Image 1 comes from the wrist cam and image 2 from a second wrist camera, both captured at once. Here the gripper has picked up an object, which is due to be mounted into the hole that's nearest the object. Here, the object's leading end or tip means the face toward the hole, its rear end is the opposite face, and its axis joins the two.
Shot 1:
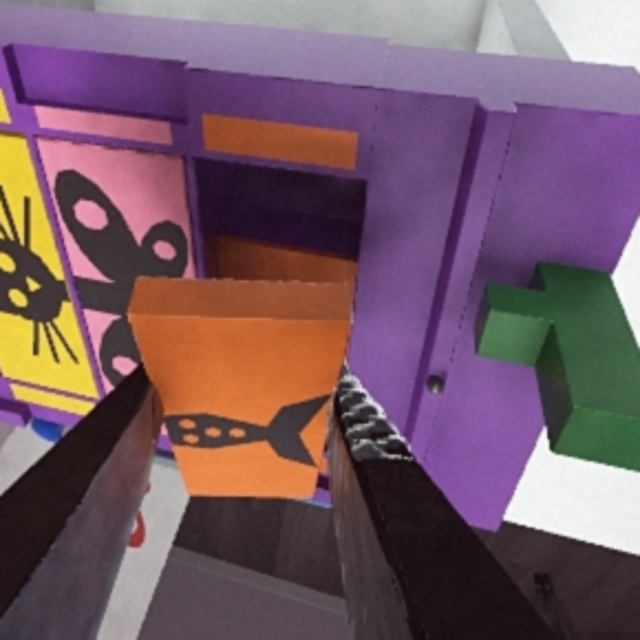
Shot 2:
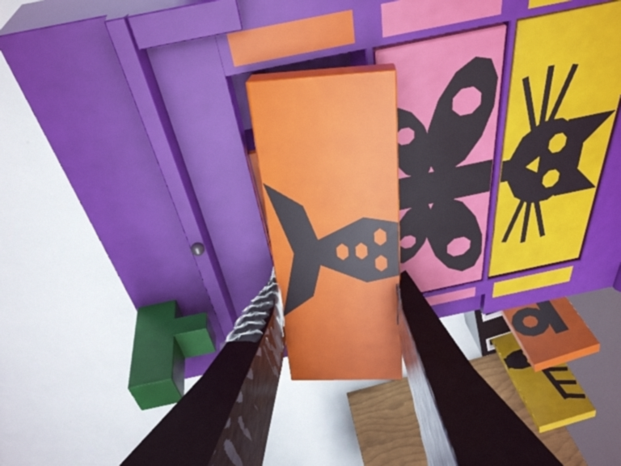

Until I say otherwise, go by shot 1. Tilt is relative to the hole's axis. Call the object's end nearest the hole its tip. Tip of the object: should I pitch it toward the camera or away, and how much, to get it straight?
Away, 9.1°

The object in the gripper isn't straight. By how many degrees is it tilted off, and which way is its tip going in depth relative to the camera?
9.1°, tip toward the camera

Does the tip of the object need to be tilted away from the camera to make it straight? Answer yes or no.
yes

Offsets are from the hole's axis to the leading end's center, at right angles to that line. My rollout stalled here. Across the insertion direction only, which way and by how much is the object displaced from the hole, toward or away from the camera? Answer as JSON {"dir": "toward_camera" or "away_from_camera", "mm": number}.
{"dir": "away_from_camera", "mm": 3.1}

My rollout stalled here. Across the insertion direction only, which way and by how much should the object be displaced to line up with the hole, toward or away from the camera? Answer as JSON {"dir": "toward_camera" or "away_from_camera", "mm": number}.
{"dir": "toward_camera", "mm": 3.1}

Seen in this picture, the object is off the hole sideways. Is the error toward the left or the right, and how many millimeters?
Toward the left, 1.3 mm

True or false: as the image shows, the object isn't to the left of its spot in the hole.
False

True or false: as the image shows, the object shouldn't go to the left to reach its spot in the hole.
True

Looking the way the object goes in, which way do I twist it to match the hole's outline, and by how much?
Counterclockwise, 2.6°

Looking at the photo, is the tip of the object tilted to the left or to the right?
To the left.

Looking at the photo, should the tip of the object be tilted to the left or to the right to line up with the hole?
To the right.
